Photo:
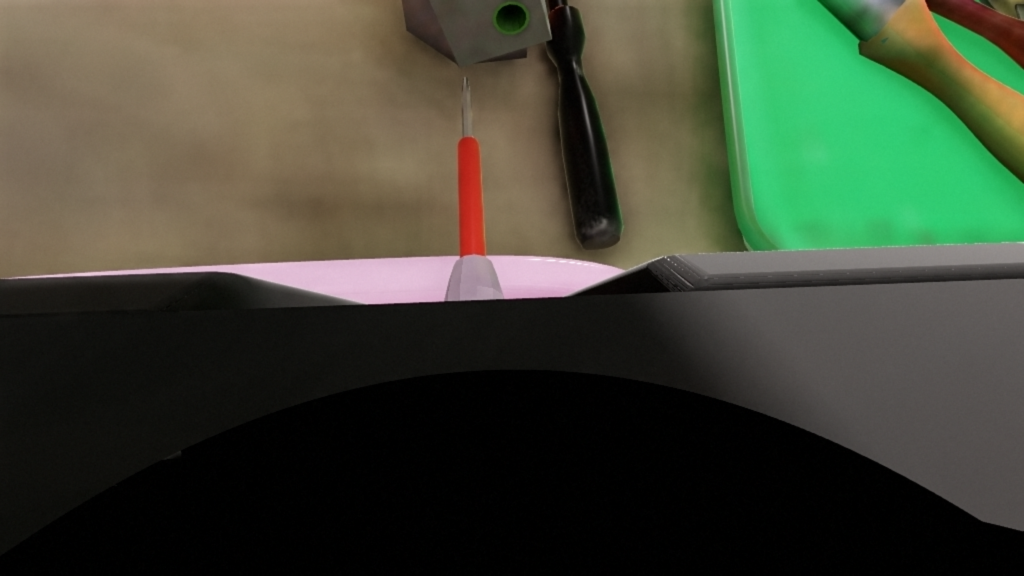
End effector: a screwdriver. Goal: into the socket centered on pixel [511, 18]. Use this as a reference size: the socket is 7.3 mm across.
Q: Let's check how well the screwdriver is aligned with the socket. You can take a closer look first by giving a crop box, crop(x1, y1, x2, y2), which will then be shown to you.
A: crop(350, 0, 550, 200)
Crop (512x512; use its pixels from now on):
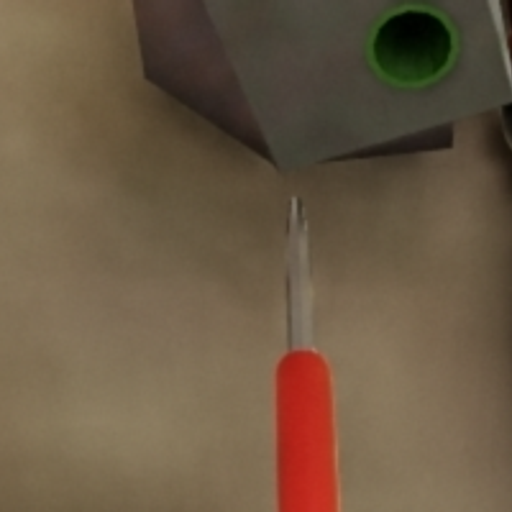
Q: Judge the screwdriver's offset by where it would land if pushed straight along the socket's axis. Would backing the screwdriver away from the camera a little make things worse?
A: Yes
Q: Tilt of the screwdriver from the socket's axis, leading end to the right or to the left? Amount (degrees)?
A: right, 0.6°
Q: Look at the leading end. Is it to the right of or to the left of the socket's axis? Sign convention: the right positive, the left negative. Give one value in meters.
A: -0.012
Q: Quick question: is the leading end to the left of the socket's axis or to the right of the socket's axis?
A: left
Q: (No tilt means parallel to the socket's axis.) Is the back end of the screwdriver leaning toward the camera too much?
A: Yes
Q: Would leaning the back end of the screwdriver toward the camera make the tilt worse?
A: Yes
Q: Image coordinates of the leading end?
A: (295, 201)
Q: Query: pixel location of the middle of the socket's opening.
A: (412, 46)
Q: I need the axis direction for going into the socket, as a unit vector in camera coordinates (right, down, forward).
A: [-0.08, -0.83, 0.55]
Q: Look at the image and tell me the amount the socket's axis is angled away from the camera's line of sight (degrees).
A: 34.2°
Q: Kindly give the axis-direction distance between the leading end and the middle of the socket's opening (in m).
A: 0.017 m
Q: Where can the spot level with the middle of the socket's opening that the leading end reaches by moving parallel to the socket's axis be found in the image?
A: (288, 84)
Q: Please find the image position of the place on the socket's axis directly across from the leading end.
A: (427, 163)
